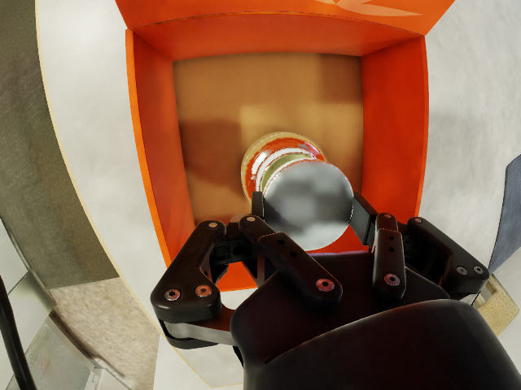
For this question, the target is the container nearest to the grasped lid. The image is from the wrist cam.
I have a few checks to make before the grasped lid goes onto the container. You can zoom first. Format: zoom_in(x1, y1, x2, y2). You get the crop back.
zoom_in(210, 120, 390, 300)
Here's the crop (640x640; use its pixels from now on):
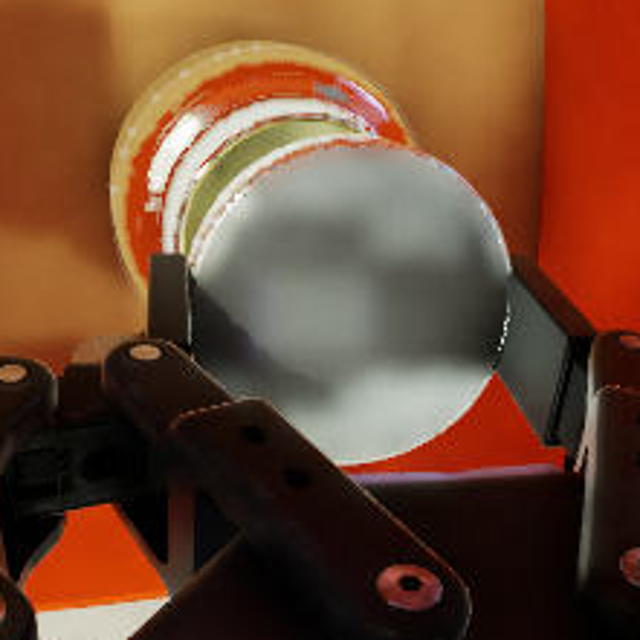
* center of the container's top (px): (302, 239)
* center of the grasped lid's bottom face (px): (343, 293)
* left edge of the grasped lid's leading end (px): (184, 296)
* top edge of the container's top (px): (307, 111)
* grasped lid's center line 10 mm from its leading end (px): (353, 305)
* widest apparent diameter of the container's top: 255 px
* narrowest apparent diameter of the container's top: 233 px
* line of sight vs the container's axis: 23 degrees
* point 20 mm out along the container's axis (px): (327, 268)
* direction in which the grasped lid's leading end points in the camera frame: [0.00, -0.19, 0.98]
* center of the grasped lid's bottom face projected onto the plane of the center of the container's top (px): (306, 250)
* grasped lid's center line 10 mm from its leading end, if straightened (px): (359, 312)
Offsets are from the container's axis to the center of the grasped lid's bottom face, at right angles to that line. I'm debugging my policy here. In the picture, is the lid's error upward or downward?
Downward
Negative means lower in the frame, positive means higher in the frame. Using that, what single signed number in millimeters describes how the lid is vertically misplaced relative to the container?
-2.5 mm
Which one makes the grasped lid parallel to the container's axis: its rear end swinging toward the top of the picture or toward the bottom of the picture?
down
